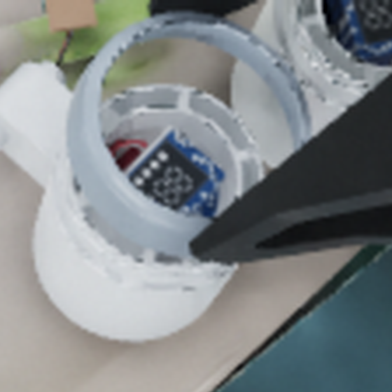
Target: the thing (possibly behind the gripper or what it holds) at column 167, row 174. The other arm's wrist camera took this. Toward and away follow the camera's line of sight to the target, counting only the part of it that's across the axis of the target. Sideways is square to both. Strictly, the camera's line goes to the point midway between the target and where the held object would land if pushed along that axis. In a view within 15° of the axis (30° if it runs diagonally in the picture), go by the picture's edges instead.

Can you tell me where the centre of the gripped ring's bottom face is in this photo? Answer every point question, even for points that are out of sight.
(183, 143)

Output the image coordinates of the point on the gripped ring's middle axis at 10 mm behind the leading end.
(199, 121)

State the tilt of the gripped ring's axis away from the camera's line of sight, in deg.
36°

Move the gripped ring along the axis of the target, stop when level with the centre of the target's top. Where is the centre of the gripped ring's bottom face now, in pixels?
(168, 174)

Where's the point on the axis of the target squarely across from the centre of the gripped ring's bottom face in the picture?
(182, 144)

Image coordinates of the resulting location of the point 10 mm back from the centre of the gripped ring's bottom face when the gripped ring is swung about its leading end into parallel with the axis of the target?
(194, 121)

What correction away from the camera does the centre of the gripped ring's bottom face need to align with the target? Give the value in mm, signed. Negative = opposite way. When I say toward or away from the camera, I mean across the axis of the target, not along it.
-0.3

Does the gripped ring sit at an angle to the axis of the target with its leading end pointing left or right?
left

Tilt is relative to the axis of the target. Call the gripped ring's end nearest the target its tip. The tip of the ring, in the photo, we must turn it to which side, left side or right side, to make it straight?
right
